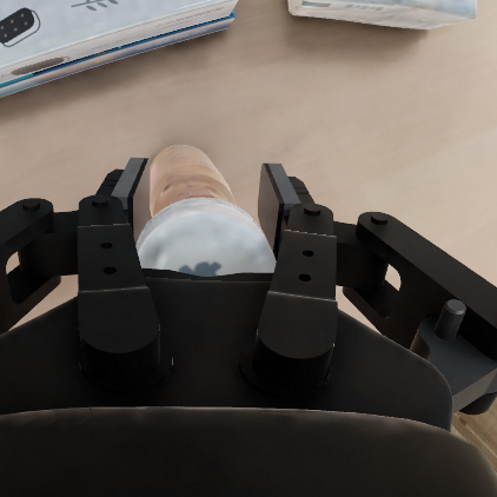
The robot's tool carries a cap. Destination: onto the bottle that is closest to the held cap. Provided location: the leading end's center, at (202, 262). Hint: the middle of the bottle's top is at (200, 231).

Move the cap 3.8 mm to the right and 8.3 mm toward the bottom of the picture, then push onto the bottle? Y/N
No. Swing the cap's rear end 3° to the right, pivoting on its leading end. Then make that move, and push it straight on.
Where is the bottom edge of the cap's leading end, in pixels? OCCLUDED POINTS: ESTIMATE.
(201, 322)
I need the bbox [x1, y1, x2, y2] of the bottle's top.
[162, 194, 238, 267]
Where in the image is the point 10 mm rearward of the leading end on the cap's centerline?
(202, 273)
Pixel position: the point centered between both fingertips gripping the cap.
(204, 190)
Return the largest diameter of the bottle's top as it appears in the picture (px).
77 px
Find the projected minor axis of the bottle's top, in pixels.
72 px
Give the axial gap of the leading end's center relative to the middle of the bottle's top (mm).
64.3 mm
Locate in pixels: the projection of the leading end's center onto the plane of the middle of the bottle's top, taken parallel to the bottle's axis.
(192, 214)
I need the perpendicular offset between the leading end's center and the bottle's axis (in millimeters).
9.1 mm
